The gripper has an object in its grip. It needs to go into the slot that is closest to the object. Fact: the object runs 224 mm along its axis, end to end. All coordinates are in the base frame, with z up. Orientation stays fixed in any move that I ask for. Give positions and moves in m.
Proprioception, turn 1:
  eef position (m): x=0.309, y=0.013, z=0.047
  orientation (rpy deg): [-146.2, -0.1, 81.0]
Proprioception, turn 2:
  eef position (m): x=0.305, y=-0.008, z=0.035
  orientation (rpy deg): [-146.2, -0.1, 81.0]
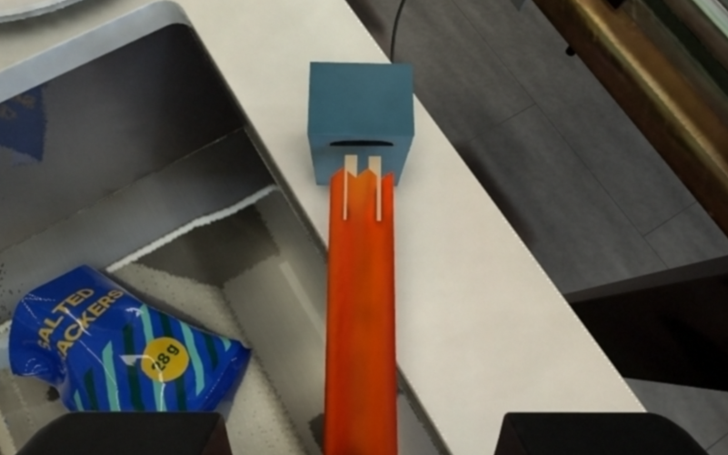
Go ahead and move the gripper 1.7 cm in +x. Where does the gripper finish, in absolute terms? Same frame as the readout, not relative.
x=0.322, y=-0.008, z=0.035
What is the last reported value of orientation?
[-146.2, -0.1, 81.0]
